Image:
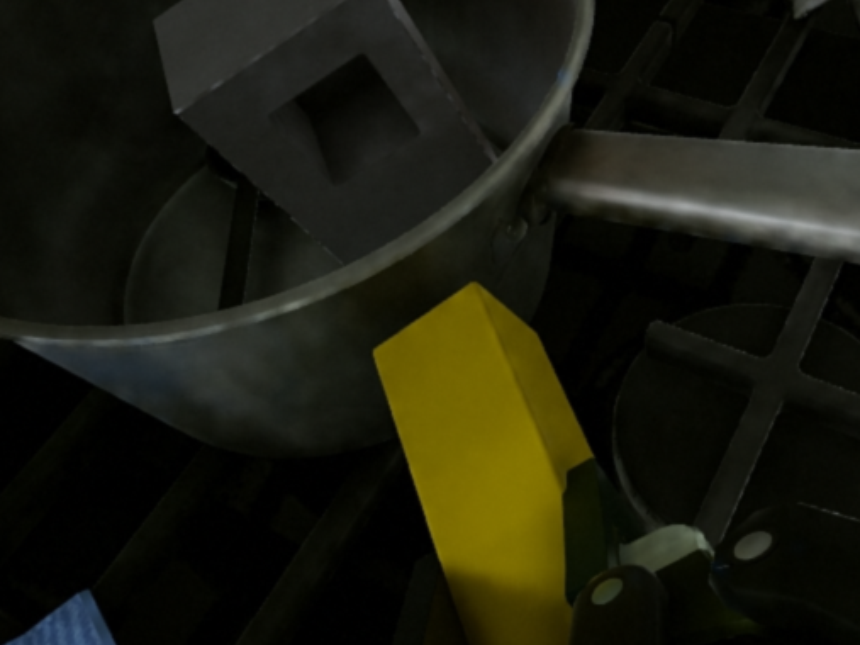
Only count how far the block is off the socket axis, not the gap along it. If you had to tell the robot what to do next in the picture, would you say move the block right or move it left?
I'd say move it left.
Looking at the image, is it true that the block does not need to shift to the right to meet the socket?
Yes
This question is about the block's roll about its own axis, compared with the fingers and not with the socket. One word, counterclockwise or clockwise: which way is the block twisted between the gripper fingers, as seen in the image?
counterclockwise
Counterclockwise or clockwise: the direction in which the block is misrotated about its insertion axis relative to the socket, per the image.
counterclockwise
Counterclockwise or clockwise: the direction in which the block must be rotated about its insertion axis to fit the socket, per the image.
clockwise
